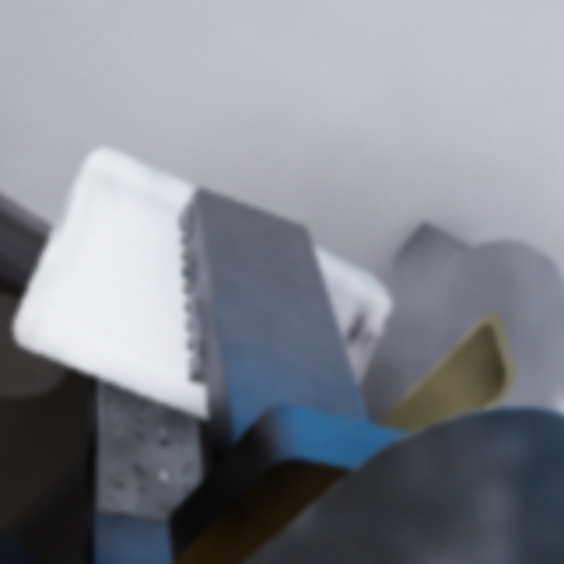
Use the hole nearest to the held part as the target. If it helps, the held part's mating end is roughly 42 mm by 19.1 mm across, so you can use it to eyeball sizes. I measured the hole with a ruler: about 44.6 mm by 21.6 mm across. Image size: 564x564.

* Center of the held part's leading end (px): x=343, y=367
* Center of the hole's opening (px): x=437, y=407
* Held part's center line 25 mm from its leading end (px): x=245, y=323
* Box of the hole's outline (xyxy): [380, 316, 509, 491]
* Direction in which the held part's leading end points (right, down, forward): [0.87, 0.38, 0.32]
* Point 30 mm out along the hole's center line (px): x=331, y=362
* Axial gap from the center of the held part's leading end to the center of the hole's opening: 26 mm
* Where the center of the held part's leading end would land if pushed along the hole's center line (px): x=433, y=404
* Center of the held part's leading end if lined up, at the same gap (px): x=347, y=369
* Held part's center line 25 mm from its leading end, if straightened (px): x=244, y=325
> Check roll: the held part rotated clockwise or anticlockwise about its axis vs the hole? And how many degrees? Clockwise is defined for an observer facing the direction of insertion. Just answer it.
26° anticlockwise
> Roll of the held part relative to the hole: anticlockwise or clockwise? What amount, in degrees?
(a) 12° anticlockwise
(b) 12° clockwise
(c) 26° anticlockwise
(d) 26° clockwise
c
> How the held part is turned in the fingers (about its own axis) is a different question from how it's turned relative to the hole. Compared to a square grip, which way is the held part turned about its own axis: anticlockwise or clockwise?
Anticlockwise
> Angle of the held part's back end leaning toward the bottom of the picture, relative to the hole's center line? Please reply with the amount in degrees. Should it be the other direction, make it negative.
-1
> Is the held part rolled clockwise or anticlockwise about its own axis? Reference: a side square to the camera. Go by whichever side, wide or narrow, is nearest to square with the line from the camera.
Clockwise
